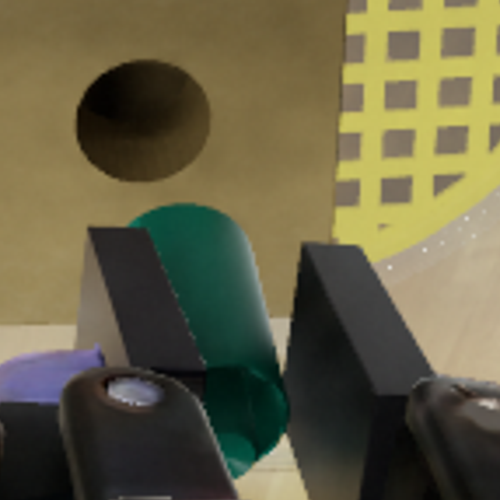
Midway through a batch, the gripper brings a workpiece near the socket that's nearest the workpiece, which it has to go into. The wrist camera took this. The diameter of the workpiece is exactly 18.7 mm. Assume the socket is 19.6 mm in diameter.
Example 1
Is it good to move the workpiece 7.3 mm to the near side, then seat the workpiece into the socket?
No. Tilt the workpiece's rear end 4° to the near side, pivoting on its leading end. Then make that move, and guide it straight in.
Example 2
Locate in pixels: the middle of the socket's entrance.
[143, 122]
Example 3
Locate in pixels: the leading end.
[179, 264]
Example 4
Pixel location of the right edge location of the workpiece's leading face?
[251, 248]
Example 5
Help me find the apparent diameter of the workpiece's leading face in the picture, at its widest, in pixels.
147
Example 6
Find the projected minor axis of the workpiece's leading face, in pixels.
119
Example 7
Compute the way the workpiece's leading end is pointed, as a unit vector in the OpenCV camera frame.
[0.02, -0.46, 0.89]
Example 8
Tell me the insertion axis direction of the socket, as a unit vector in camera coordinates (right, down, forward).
[0.02, -0.40, 0.92]
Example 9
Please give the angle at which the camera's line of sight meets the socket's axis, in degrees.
26
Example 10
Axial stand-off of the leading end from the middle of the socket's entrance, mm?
28.4 mm
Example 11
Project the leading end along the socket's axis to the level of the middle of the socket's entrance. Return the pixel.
[154, 165]
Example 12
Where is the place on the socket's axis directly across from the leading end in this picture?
[167, 216]
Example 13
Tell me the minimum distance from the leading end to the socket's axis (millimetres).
7.3
